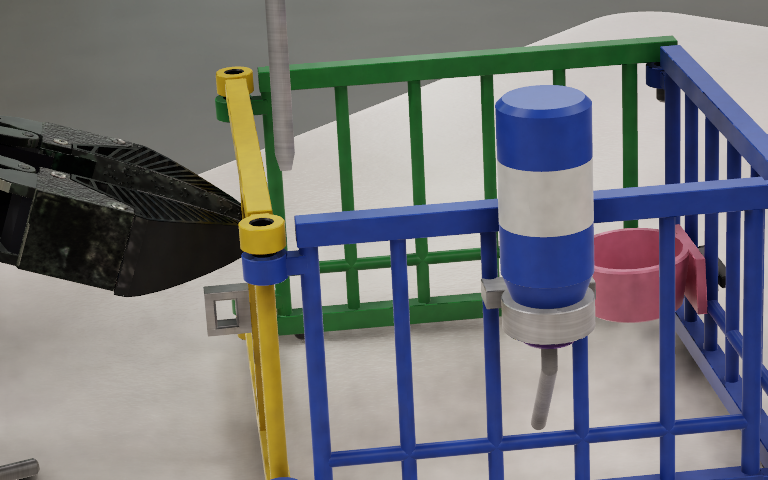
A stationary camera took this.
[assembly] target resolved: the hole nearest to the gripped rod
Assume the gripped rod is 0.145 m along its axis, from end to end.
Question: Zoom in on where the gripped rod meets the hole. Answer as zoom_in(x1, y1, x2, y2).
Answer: zoom_in(180, 60, 370, 250)
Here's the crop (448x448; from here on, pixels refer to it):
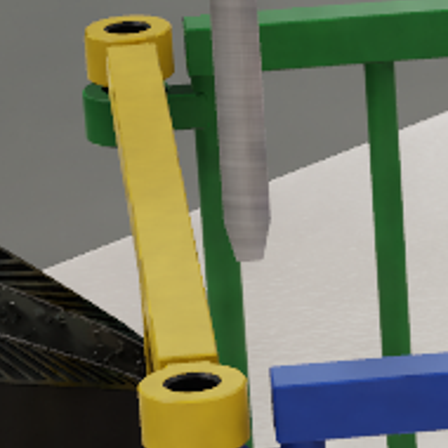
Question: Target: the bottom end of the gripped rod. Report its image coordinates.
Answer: (250, 259)
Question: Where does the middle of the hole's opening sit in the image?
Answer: (192, 382)
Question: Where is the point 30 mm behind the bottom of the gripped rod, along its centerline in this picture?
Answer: (234, 24)
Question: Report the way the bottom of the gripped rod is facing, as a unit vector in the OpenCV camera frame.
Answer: [0.06, 0.99, 0.15]
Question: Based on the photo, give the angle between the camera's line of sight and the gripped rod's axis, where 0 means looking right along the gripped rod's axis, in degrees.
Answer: 83 degrees
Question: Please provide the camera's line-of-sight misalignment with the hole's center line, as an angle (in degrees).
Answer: 70 degrees
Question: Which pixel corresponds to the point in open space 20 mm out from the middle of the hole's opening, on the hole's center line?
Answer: (181, 234)
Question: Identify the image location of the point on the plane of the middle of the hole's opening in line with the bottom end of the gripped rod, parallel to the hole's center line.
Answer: (258, 376)
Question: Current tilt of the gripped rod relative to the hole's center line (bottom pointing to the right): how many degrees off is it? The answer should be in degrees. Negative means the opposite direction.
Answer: 0
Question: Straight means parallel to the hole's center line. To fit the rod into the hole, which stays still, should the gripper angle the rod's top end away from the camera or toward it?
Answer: Angle the top end 12 degrees toward the camera.
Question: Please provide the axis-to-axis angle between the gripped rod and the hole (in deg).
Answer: 12 degrees
